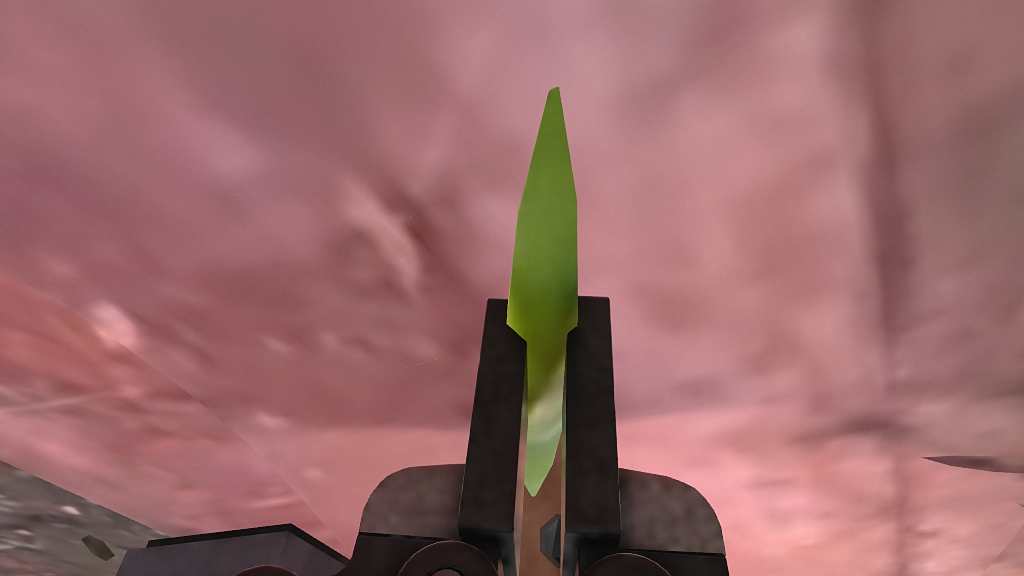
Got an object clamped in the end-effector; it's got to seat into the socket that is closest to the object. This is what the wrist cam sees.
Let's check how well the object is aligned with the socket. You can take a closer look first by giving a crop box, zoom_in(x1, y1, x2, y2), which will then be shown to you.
zoom_in(390, 336, 630, 576)
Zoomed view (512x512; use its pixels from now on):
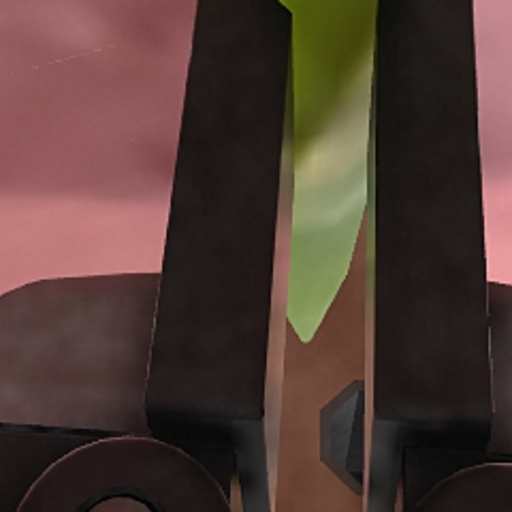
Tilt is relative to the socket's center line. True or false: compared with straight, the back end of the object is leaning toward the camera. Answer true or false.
false
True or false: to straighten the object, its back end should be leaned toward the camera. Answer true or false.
true
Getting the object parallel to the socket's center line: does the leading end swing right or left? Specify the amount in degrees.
1° left
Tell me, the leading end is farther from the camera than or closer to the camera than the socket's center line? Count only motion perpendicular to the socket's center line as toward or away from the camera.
closer
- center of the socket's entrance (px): (377, 437)
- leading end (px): (305, 338)
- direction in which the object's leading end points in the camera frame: [0.00, 0.69, 0.72]
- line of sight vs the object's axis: 26°
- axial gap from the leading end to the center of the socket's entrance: 33.6 mm
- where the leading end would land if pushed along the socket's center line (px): (293, 457)
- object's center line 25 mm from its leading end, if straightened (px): (317, 218)
